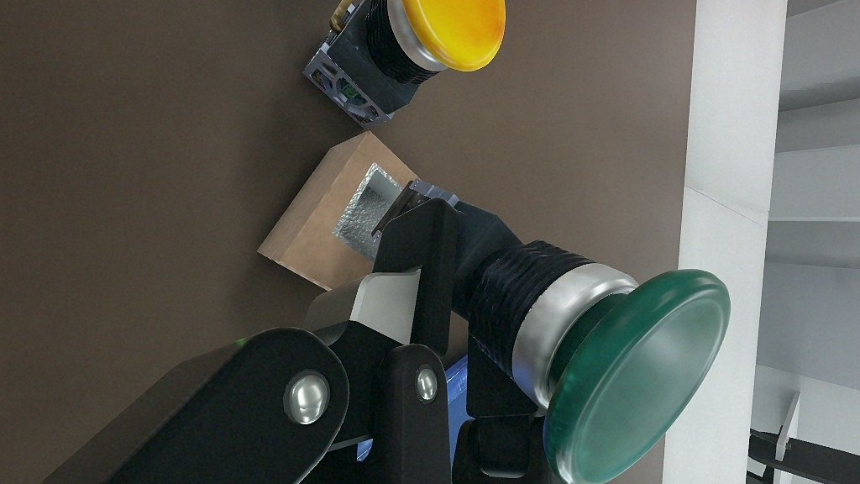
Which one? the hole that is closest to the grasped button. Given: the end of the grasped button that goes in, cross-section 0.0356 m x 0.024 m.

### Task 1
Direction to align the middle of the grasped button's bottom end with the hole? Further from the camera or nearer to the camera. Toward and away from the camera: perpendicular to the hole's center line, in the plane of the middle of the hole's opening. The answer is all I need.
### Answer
Nearer

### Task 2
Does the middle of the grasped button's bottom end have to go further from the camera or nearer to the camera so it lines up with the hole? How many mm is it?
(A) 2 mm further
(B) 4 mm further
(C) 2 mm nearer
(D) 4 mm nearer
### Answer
C

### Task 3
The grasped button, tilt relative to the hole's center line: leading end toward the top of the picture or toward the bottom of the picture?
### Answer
Up

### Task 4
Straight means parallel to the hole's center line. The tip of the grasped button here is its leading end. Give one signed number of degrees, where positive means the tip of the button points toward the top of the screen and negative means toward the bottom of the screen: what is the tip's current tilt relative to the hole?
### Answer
16

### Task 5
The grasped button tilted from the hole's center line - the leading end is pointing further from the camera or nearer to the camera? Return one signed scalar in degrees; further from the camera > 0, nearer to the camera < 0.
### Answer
7

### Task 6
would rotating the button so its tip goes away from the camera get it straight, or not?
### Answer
no

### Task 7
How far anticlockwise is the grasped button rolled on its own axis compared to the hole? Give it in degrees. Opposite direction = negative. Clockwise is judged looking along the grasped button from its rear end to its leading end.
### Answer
1

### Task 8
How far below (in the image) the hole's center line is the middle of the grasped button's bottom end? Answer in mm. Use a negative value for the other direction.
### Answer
1

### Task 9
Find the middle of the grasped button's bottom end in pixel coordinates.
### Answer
[424, 234]

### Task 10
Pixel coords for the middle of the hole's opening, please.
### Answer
[395, 229]

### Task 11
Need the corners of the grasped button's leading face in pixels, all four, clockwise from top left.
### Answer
[410, 178], [472, 236], [436, 282], [367, 233]

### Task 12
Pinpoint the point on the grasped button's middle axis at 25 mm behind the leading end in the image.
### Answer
[463, 262]

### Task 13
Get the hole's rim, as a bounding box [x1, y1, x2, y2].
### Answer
[335, 169, 443, 284]

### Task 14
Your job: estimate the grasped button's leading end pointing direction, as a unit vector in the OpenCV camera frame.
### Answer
[-0.46, -0.34, 0.82]

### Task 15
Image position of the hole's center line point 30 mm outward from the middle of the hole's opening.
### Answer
[446, 232]

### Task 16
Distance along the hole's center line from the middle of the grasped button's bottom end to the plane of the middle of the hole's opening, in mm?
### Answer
16 mm

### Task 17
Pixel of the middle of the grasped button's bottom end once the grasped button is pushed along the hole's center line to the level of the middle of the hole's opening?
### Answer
[399, 233]
